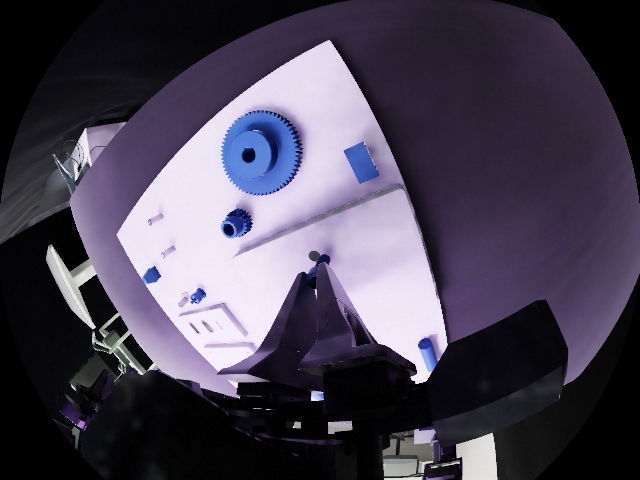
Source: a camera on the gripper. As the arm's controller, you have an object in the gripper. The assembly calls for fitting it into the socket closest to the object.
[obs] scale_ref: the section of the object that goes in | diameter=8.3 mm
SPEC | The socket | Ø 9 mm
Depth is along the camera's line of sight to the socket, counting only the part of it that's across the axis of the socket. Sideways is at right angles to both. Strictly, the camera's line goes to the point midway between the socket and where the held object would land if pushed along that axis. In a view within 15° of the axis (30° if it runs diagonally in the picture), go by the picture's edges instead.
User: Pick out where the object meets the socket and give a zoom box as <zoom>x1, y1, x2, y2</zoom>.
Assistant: <zoom>280, 200, 380, 300</zoom>
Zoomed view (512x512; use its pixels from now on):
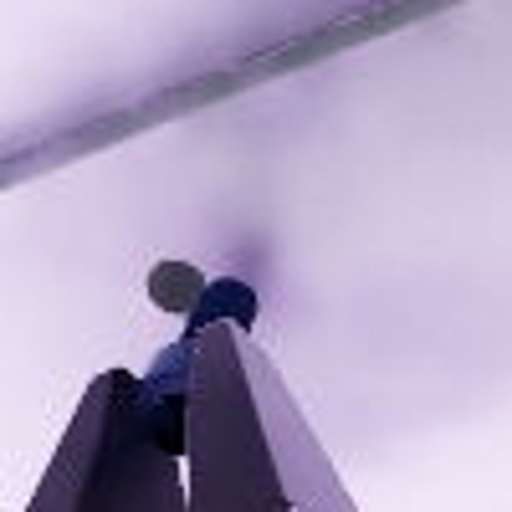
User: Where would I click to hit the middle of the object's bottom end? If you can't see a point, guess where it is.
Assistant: (229, 302)
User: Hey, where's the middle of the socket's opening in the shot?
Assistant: (176, 287)
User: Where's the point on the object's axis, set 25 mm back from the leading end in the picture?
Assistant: (186, 401)
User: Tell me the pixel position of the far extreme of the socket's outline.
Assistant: (165, 311)
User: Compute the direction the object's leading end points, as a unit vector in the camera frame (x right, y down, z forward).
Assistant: [0.23, -0.41, 0.89]
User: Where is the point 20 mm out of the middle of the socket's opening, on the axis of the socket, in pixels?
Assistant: (137, 363)
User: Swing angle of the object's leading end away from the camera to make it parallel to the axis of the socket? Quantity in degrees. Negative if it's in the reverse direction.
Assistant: -0.8
